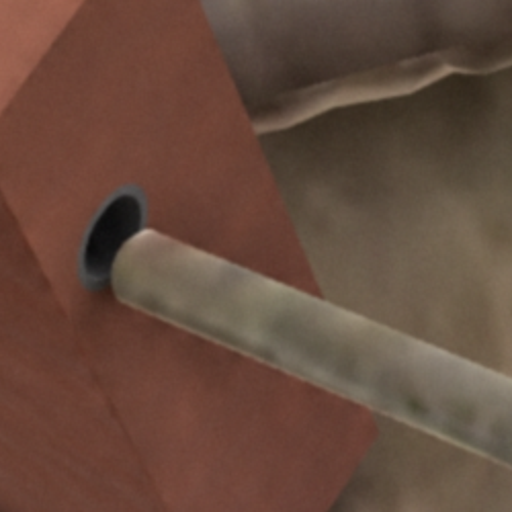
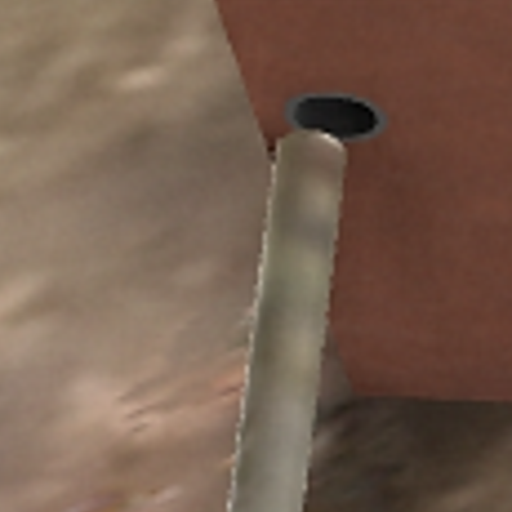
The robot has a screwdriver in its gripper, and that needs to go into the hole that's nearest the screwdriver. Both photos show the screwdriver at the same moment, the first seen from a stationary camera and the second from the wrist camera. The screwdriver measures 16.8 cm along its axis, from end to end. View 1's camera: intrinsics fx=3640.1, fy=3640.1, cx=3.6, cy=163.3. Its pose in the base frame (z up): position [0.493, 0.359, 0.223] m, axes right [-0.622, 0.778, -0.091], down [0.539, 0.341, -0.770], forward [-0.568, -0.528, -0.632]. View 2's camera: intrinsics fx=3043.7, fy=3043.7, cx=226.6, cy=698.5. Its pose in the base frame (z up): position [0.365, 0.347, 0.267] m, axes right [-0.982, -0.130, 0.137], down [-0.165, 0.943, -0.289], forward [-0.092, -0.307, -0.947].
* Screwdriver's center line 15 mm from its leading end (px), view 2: [286, 312]
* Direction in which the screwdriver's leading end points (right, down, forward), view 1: [-0.77, -0.34, 0.55]
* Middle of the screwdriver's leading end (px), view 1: [128, 262]
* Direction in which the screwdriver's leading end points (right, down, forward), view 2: [0.14, -0.94, 0.32]
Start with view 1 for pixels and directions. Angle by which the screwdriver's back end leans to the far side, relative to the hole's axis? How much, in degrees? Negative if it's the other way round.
-1
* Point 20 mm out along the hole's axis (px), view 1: [342, 339]
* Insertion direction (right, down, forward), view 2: [0.13, -0.94, 0.31]
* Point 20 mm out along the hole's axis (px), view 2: [304, 345]
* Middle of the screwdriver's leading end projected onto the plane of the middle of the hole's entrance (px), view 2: [316, 113]
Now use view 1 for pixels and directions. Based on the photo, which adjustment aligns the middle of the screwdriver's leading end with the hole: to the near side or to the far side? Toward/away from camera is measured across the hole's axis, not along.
Far side
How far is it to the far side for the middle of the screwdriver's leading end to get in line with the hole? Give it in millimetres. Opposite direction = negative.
+1.0
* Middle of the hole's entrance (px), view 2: [335, 117]
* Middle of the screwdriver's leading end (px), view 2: [312, 142]
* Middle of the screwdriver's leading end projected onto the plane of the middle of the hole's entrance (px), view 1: [100, 249]
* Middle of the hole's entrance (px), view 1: [112, 237]
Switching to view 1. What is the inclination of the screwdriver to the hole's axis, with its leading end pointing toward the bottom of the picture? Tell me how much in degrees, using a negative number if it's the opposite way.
0
